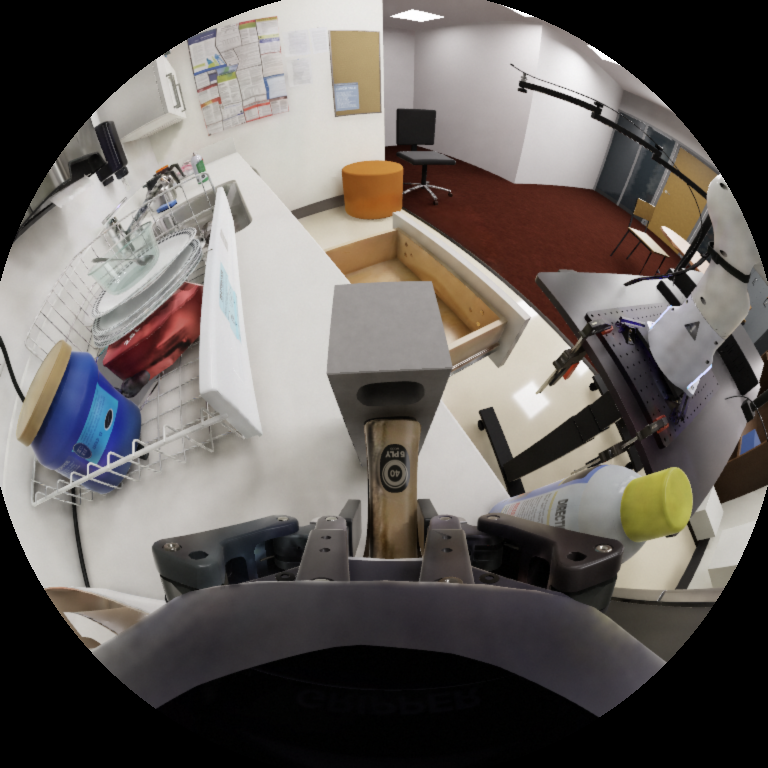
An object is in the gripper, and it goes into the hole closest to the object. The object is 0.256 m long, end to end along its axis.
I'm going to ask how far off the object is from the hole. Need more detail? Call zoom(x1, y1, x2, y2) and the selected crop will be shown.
zoom(230, 320, 500, 590)
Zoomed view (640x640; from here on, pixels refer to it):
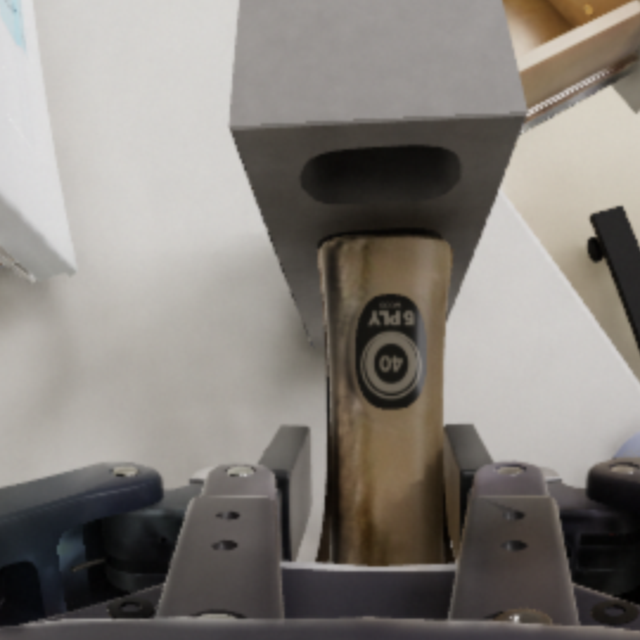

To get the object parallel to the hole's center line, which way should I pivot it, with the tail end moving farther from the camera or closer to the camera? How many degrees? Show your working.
If it were straight, the object would be seen about 69° from end-on
It's seen about 69° from end-on
Its tail end leans 69 - 69 = 0°
Final answer: 0°

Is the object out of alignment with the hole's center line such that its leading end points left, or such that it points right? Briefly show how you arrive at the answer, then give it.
Leading end at [385, 249]
50 mm back along its center line: [382, 454]
If it were straight, that would be at [399, 453]
The difference has a component of 16.6 px left
At about 4.47 px/mm, that's 16.6 / 4.47 = 3.7 mm
Its tail end leans asin(3.7 / 50) = 4° that way, so its leading end points right
Final answer: Right

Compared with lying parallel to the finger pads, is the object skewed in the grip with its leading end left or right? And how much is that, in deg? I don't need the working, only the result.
Right, 1°

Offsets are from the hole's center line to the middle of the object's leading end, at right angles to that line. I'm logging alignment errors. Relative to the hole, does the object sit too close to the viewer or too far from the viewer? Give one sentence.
It sits too close to the viewer.
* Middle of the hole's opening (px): [379, 248]
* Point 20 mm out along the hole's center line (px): [384, 320]
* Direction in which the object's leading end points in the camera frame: [0.02, -0.87, 0.50]
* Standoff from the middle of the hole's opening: 4.8 mm
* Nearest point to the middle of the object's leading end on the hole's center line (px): [380, 265]
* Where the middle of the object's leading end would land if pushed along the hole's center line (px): [384, 232]
